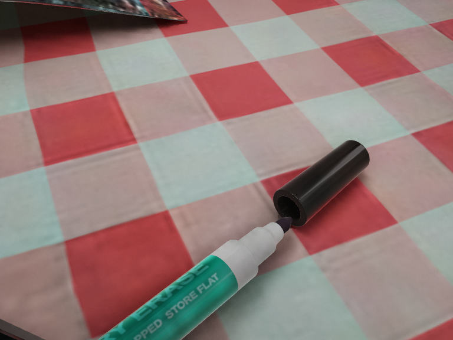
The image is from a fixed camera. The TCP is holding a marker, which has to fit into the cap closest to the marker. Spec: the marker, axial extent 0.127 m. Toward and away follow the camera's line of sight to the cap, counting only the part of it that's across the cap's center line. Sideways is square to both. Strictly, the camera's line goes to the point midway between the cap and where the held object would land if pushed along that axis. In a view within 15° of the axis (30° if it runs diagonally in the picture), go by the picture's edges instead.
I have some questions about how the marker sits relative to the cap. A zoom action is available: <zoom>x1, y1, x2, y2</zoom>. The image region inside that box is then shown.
<zoom>220, 180, 350, 310</zoom>
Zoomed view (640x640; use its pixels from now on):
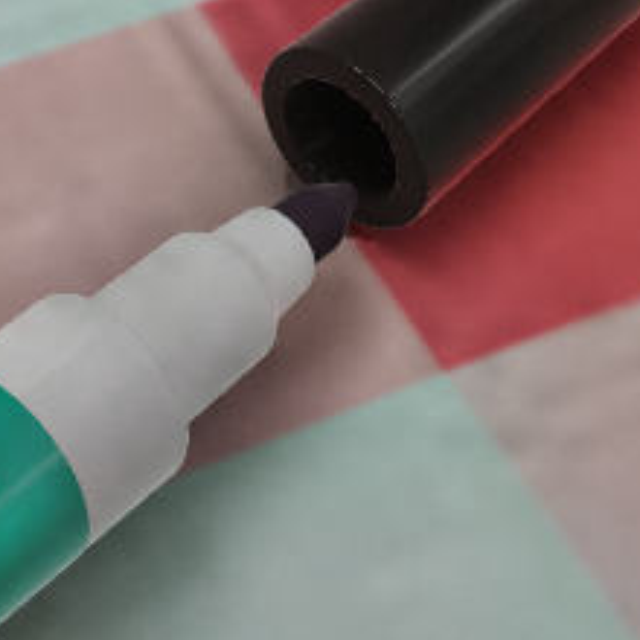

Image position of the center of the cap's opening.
(339, 141)

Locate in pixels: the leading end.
(350, 190)

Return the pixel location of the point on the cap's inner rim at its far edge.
(309, 166)

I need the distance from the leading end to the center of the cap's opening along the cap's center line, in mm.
4.2

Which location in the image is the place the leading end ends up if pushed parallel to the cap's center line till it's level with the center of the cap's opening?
(386, 160)

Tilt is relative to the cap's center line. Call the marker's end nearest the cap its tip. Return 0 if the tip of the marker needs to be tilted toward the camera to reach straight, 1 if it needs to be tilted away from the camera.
0

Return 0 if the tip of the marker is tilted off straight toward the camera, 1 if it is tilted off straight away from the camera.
1

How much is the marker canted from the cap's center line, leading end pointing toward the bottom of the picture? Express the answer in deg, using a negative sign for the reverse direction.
0.7

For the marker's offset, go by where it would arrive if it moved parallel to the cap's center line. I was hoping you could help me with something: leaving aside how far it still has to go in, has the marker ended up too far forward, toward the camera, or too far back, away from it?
forward

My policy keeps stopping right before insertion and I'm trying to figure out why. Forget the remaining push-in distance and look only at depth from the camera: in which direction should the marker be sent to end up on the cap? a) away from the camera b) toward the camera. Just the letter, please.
a

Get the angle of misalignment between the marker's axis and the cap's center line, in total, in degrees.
3.9

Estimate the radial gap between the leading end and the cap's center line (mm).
4.6
